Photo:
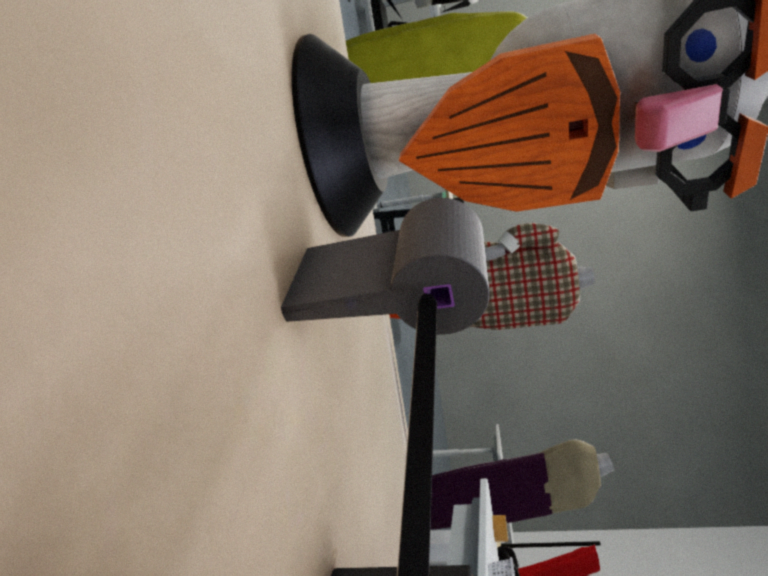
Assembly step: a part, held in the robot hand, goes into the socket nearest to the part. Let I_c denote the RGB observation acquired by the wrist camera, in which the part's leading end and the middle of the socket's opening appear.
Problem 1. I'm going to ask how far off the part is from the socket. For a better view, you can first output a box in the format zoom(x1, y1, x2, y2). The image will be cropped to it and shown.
zoom(360, 240, 480, 360)
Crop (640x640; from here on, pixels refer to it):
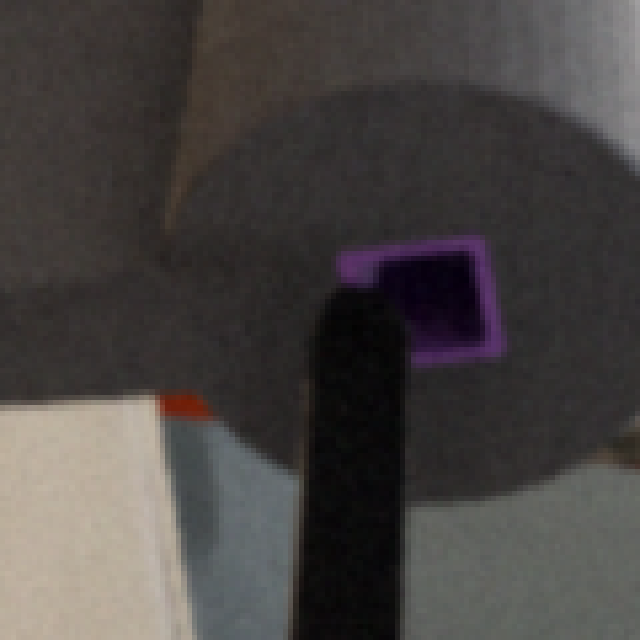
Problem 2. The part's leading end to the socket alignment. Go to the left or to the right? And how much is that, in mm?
3.8 mm right
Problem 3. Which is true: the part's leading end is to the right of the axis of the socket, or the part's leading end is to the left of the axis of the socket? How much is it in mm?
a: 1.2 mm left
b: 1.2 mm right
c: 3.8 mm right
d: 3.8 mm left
d
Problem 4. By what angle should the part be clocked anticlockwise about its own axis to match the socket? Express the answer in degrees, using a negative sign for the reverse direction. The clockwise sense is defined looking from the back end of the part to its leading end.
16
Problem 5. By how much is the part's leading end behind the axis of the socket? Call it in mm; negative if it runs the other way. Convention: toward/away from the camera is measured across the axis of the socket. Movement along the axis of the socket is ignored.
-1.5
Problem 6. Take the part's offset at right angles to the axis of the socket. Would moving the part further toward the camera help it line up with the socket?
No
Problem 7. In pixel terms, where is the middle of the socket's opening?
x=421, y=304
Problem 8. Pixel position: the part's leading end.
x=361, y=301
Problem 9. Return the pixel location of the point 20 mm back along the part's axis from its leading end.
x=350, y=511
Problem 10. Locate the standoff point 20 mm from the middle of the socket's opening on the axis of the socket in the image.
x=415, y=505
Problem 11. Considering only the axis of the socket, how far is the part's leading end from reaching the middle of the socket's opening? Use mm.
2.1 mm
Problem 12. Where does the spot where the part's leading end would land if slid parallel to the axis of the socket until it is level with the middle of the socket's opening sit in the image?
x=363, y=282
